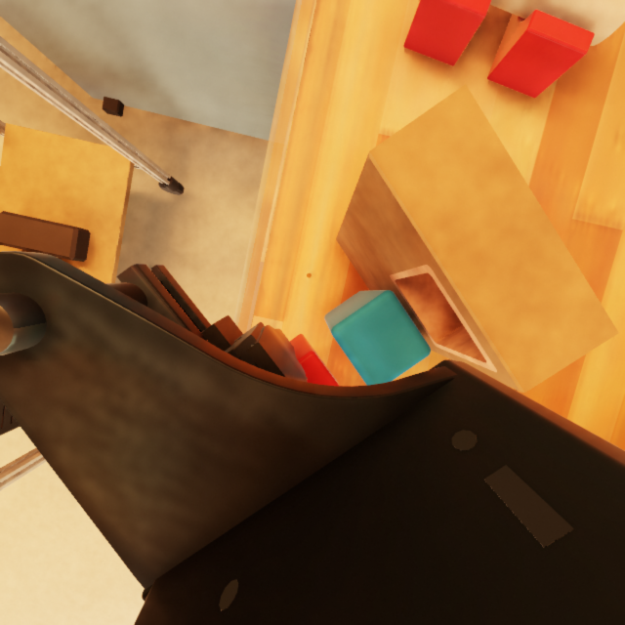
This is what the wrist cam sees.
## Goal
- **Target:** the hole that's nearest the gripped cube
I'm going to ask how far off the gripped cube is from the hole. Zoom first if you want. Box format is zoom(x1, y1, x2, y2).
zoom(260, 180, 550, 470)
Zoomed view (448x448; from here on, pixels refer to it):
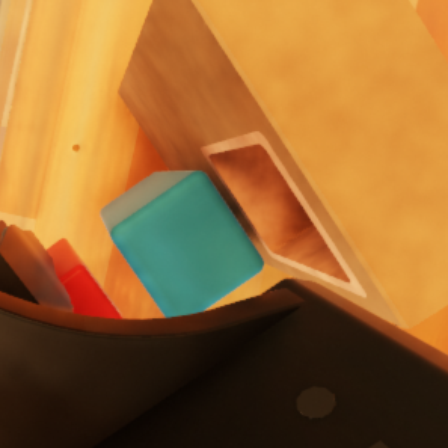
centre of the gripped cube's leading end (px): (109, 298)
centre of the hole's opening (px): (267, 208)
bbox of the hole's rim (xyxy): [206, 143, 353, 284]
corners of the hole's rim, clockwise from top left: (206, 154), (261, 143), (353, 284), (271, 252)
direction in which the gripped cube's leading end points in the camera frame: [0.80, -0.59, 0.06]
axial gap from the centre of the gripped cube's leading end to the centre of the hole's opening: 38.0 mm
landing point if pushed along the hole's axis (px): (260, 199)
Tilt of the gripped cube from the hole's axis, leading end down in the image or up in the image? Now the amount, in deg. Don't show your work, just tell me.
4° up
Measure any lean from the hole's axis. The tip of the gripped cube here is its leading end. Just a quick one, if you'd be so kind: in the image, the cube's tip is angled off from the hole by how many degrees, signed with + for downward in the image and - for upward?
-4°
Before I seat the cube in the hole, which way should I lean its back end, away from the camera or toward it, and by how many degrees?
Away from the camera, by 5 degrees.
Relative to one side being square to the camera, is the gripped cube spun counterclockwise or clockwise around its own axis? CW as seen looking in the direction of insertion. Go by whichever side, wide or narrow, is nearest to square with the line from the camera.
clockwise
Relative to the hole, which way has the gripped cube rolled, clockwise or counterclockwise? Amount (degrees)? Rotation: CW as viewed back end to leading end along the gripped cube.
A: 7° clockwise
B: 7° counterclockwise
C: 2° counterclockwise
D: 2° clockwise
A
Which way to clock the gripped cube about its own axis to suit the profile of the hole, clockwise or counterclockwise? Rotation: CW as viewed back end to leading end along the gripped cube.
counterclockwise
